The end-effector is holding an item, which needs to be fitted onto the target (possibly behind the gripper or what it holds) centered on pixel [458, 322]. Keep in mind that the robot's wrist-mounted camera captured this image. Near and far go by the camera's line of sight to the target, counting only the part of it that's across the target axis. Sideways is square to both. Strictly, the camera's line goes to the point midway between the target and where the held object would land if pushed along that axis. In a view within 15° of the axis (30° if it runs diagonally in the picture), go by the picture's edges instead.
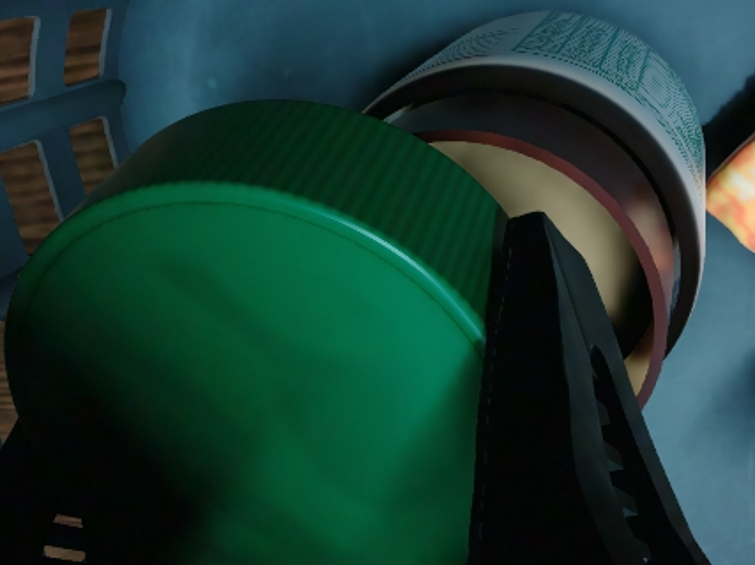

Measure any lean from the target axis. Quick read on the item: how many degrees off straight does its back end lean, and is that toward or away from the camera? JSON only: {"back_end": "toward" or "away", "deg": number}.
{"back_end": "away", "deg": 3}
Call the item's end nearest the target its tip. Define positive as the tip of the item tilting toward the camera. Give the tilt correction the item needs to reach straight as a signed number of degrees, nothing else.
-3
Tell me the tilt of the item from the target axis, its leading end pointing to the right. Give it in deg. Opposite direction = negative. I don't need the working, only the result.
-7
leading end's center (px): (307, 332)
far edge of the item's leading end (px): (222, 471)
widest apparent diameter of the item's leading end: 488 px
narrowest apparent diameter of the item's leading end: 386 px
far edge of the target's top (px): (367, 446)
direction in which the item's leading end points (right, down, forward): [0.27, -0.56, 0.79]
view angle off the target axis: 30°
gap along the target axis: 16.5 mm
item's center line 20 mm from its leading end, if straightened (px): (246, 406)
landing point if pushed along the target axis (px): (346, 285)
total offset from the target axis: 18.3 mm
